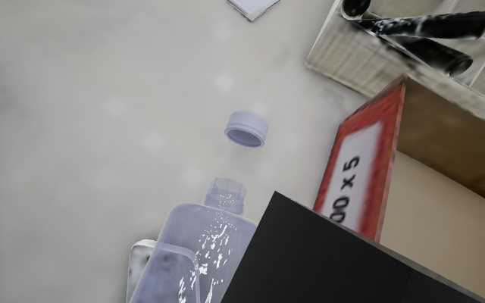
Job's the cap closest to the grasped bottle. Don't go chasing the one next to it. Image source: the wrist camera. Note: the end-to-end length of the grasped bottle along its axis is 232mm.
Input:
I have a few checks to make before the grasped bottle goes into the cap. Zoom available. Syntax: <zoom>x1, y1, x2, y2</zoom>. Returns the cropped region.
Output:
<zoom>110, 63, 350, 303</zoom>
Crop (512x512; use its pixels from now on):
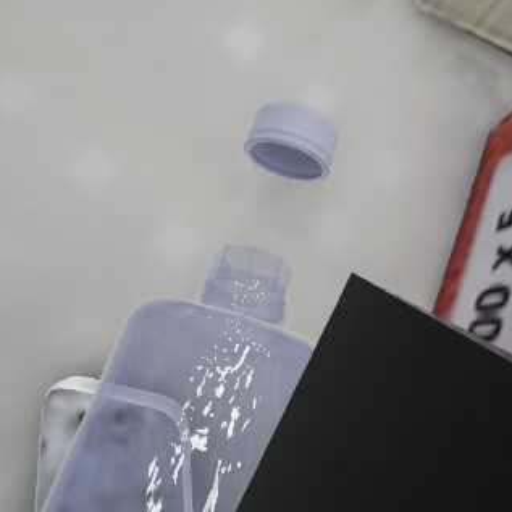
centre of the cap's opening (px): (285,162)
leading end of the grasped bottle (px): (254,262)
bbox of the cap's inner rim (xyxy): [249, 142, 322, 179]
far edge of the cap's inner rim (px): (281,175)
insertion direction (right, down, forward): [0.29, -0.90, 0.33]
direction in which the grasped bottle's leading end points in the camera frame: [0.23, -0.81, 0.54]
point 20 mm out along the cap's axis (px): (268,216)
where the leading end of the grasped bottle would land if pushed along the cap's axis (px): (284,168)
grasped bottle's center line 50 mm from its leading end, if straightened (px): (198,432)
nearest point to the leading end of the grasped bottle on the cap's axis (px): (253,259)
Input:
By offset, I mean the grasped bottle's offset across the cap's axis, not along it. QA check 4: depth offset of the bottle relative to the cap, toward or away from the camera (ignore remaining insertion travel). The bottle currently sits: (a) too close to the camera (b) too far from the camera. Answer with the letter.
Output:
b
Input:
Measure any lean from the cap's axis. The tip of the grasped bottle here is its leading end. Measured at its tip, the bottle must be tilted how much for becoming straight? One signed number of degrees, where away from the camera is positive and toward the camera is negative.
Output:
-14°
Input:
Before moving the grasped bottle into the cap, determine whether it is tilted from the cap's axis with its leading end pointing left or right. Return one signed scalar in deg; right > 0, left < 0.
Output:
-2
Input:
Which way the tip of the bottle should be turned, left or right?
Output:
It should be turned to the right.
